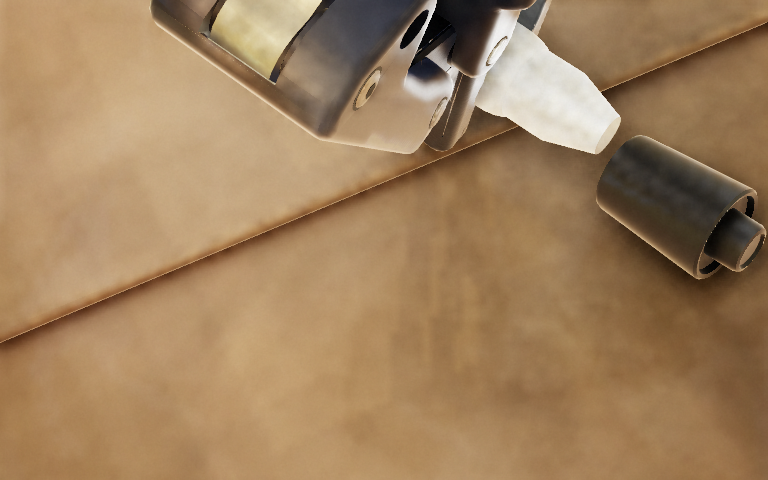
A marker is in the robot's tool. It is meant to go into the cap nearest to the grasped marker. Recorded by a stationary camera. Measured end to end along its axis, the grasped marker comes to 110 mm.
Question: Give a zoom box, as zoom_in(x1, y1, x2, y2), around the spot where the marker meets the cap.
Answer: zoom_in(470, 20, 710, 260)
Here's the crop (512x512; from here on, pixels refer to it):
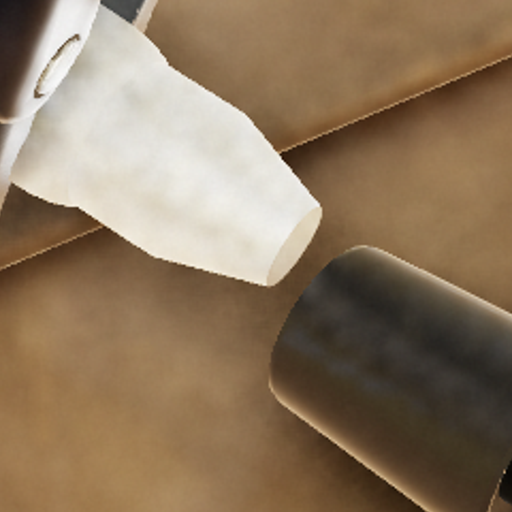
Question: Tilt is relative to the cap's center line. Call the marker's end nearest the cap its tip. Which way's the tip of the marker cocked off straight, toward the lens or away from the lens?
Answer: Away
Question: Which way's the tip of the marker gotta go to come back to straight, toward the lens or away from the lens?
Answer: Toward
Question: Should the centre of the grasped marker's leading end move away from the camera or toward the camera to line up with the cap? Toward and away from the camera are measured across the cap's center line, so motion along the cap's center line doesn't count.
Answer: Away
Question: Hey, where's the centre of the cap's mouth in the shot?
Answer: [326, 324]
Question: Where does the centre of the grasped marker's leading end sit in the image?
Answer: [294, 246]
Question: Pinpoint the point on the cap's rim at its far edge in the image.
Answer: [354, 340]
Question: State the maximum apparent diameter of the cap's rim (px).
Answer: 172 px
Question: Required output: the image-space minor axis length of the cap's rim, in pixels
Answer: 66 px
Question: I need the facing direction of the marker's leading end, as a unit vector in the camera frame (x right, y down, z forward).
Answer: [0.77, 0.55, -0.32]
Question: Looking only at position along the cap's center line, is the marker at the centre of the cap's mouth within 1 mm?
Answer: No
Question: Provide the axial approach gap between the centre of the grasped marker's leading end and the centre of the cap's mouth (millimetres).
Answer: 5 mm
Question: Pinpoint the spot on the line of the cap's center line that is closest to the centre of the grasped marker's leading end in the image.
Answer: [279, 295]
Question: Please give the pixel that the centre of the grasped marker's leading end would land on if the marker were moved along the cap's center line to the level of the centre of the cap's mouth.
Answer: [341, 275]
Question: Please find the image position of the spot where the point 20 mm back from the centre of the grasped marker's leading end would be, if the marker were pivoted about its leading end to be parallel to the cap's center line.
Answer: [116, 140]
